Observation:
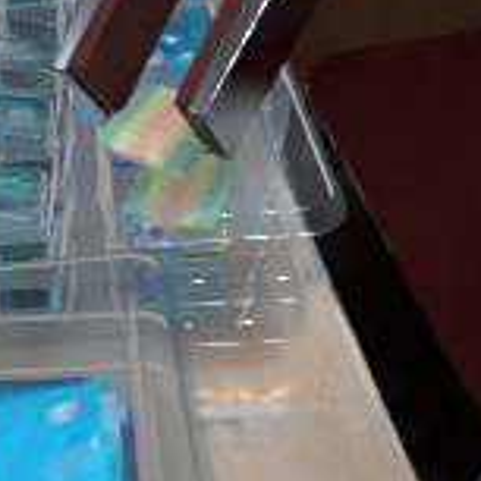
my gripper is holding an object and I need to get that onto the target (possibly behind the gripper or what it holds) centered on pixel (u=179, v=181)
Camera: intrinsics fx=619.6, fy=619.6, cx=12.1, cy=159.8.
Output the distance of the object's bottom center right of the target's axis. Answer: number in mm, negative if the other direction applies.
-3.4
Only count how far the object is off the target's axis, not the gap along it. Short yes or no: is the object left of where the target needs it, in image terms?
Yes
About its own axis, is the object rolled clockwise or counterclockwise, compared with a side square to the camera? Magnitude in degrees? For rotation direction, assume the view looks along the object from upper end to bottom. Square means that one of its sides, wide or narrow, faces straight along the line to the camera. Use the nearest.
Clockwise, 31°
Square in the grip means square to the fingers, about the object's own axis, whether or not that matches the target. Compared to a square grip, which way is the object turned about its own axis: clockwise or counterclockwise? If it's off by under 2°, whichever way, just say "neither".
neither
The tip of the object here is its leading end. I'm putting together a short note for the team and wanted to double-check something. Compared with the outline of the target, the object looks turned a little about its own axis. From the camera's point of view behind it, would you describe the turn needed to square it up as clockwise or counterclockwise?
Counterclockwise
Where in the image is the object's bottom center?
(162,131)
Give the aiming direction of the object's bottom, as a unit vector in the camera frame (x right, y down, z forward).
[0.20, 0.70, 0.69]
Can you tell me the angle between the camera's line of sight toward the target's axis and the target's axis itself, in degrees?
42°
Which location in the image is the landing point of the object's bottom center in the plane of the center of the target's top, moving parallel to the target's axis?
(164,182)
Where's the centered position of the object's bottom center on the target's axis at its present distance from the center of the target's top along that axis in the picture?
(179,131)
